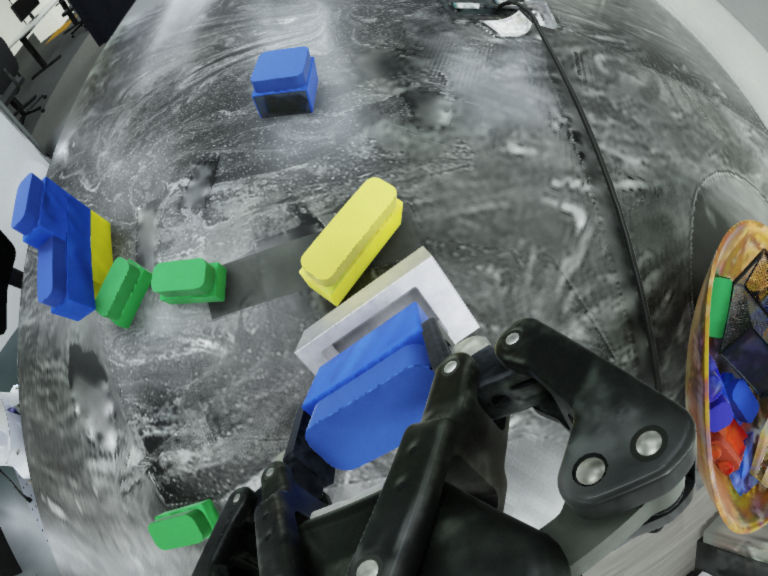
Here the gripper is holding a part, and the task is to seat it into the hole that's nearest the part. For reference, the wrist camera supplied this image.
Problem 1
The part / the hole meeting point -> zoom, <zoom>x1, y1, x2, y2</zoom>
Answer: <zoom>260, 260, 510, 510</zoom>
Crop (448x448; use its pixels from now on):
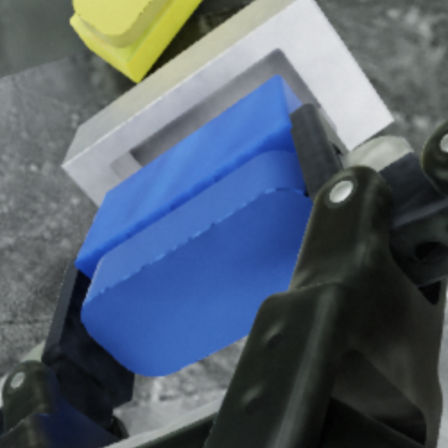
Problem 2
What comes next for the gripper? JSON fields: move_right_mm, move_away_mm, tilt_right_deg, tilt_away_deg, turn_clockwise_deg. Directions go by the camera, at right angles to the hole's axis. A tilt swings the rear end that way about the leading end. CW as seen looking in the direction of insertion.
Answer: {"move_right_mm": 1.3, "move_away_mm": -1.2, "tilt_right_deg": 4, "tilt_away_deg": 3, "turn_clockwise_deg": 1}
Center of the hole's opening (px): (222, 148)
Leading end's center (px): (220, 177)
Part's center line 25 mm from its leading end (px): (217, 221)
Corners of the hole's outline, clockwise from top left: (107, 165), (278, 46), (338, 129), (172, 236)
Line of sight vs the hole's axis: 26 degrees
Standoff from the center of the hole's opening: 16.5 mm
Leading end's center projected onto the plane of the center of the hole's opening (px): (218, 152)
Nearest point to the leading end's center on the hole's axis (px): (224, 173)
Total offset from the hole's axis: 1.8 mm
